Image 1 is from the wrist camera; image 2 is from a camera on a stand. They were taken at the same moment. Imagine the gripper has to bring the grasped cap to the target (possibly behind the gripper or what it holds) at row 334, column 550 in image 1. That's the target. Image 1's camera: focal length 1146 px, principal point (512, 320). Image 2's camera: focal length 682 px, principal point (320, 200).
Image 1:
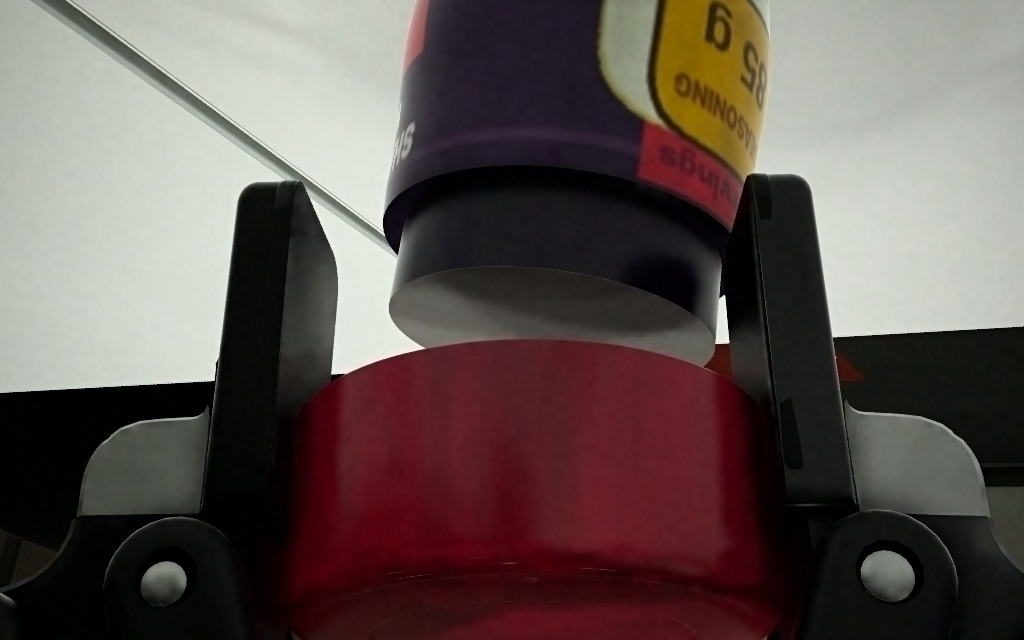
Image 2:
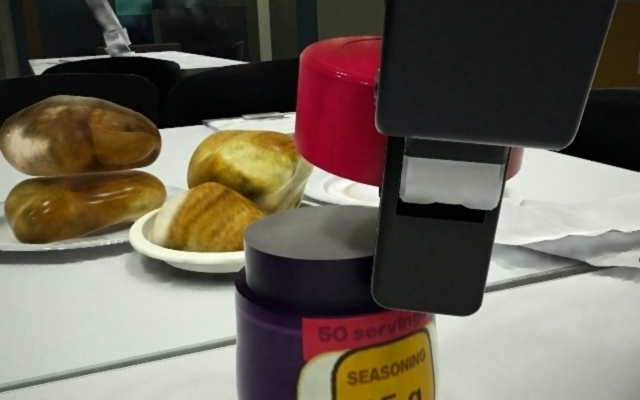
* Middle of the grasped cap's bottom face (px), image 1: (530, 442)
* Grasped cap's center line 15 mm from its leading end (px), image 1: (531, 579)
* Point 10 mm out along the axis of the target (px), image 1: (540, 408)
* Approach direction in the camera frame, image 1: [0.14, -0.93, 0.35]
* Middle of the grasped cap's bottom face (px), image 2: (406, 148)
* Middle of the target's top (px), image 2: (332, 228)
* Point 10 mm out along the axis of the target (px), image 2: (330, 187)
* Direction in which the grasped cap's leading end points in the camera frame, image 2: [-0.06, 0.91, 0.40]
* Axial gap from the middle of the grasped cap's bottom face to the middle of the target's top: 19.0 mm
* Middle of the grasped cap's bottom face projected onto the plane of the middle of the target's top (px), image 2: (406, 229)
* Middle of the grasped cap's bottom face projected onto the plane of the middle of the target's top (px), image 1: (552, 282)
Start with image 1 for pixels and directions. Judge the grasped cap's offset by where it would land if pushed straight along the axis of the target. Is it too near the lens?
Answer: Yes
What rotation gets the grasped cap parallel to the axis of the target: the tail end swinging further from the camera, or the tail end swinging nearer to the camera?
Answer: Further
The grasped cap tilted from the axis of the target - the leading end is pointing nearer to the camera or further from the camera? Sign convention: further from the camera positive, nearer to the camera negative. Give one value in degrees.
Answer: 7.4
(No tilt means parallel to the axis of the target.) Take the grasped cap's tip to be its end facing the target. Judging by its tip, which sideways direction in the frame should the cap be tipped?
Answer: Right
